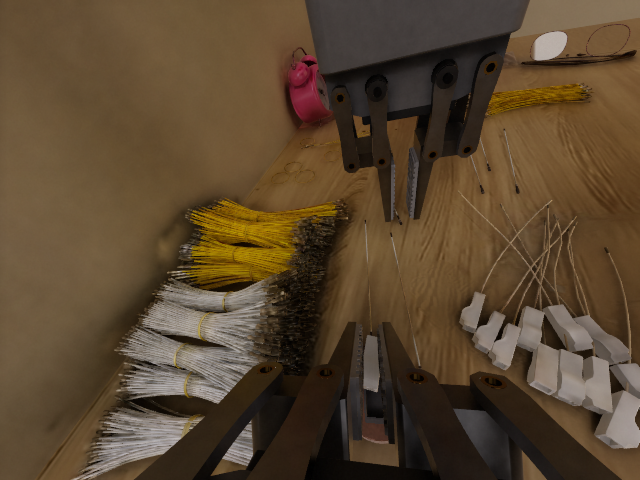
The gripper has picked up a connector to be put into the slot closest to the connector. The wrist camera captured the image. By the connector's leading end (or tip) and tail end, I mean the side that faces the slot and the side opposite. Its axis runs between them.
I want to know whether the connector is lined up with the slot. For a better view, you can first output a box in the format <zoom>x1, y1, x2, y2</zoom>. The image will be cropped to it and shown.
<zoom>310, 300, 450, 440</zoom>
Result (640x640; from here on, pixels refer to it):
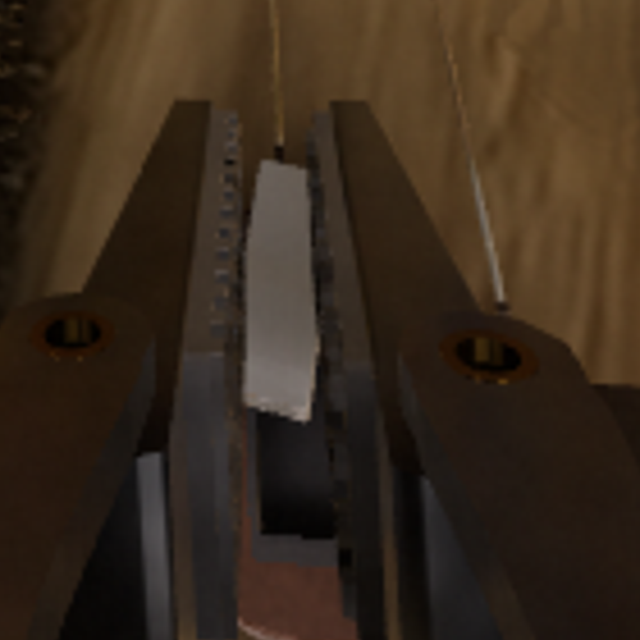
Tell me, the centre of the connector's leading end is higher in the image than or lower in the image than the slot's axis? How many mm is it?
Higher, 11 mm
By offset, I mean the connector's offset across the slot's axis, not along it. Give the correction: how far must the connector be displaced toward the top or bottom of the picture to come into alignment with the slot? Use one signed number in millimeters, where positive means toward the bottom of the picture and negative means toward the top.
+11 mm
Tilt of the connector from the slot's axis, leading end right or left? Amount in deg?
Left, 2°
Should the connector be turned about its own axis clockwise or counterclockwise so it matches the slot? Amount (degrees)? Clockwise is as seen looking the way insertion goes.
Counterclockwise, 12°
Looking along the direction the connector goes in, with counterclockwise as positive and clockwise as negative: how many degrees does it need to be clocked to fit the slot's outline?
12°
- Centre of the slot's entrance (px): (297, 399)
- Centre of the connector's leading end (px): (284, 291)
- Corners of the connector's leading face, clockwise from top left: (262, 176), (338, 194), (308, 423), (224, 398)
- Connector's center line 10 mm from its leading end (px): (282, 267)
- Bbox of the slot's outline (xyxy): [250, 277, 352, 541]
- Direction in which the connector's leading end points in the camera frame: [0.18, 0.66, 0.73]
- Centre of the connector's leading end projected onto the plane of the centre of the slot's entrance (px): (286, 306)
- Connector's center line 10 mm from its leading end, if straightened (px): (280, 267)
